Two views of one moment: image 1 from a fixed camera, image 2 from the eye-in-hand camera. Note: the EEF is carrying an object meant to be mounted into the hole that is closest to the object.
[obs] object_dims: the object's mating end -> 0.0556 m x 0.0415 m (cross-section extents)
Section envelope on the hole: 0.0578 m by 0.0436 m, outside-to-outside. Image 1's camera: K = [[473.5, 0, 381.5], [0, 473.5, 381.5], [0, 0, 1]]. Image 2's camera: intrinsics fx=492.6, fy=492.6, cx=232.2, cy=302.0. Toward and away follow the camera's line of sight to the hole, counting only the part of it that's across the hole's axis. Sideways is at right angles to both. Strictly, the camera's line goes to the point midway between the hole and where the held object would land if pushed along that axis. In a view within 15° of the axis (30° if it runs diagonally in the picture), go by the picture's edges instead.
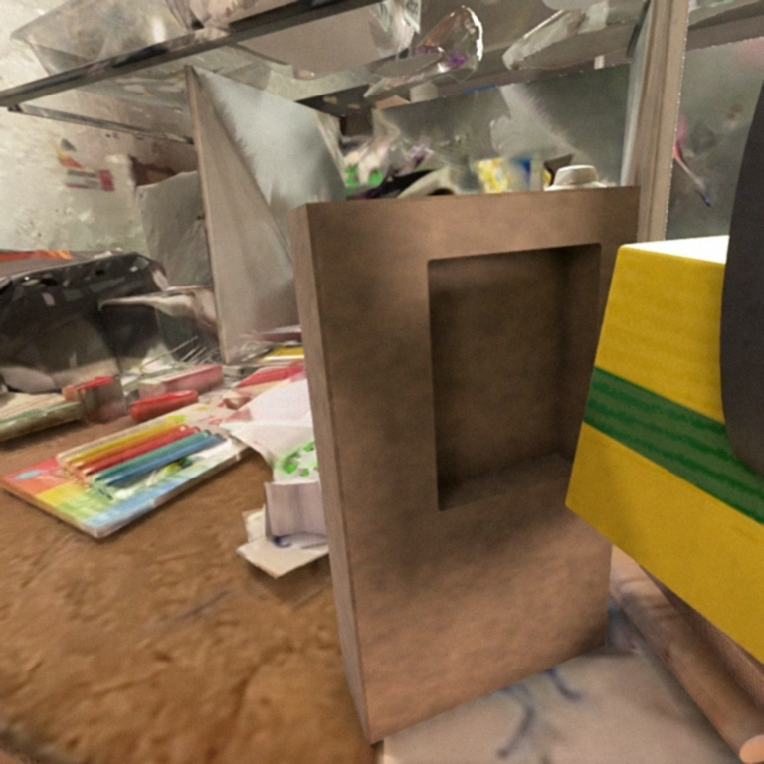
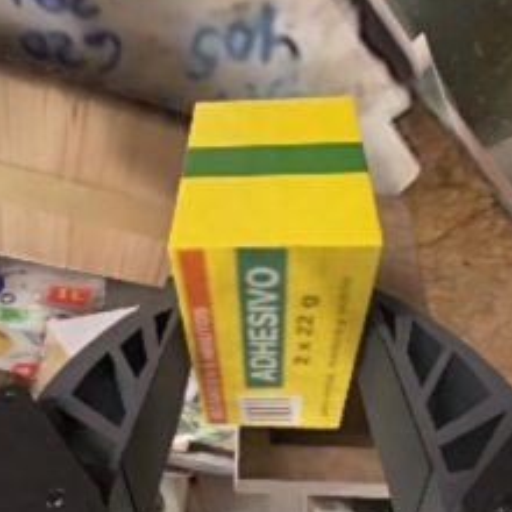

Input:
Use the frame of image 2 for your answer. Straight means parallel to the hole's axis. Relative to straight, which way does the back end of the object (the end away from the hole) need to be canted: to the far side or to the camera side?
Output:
Camera side
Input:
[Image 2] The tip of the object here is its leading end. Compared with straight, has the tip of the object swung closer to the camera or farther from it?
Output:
closer
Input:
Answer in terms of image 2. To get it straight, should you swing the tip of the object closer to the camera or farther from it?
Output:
farther
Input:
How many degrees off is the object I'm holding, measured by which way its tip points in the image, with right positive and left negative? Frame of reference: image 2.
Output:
9.2°
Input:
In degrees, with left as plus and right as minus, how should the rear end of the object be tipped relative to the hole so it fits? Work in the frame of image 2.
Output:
-9.2°
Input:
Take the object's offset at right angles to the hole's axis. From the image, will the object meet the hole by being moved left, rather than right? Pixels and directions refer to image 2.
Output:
No
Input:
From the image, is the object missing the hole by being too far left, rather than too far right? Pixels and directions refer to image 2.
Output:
Yes
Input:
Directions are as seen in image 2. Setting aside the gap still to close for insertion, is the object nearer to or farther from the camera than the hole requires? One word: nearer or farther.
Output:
nearer
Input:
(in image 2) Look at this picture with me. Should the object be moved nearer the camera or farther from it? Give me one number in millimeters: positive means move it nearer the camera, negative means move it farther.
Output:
-10 mm
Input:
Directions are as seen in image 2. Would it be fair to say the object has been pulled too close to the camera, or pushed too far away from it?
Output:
pulled
